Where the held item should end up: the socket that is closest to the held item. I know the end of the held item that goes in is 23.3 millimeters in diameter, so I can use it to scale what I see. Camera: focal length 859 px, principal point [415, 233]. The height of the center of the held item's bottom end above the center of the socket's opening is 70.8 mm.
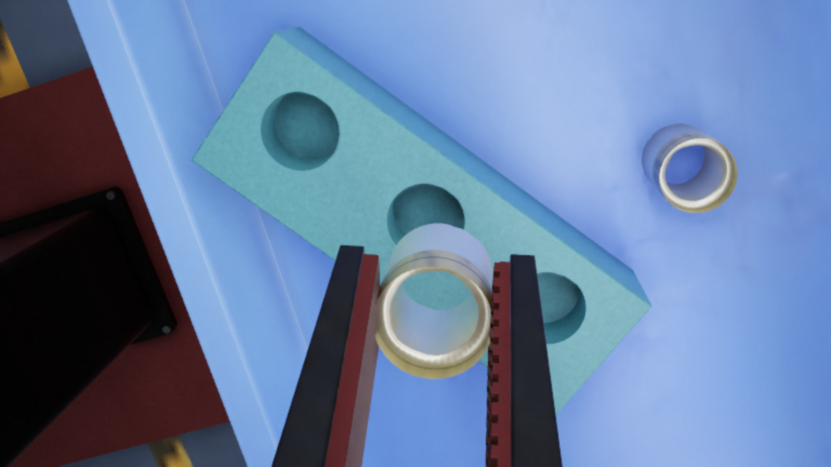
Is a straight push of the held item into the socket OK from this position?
No. Move the held item 7.8 mm left and 7.2 mm down in the image. Then guide it straight in.
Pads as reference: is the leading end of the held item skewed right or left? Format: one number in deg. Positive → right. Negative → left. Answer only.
0.1
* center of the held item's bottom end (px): [440, 272]
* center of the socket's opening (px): [425, 221]
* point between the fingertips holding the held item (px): [434, 303]
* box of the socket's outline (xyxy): [387, 183, 464, 258]
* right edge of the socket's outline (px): [464, 222]
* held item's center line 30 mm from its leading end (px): [432, 324]
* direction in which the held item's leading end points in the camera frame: [0.07, -0.28, 0.96]
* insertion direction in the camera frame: [0.08, -0.27, 0.96]
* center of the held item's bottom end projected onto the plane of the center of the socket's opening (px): [451, 199]
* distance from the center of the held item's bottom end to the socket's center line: 10.6 mm
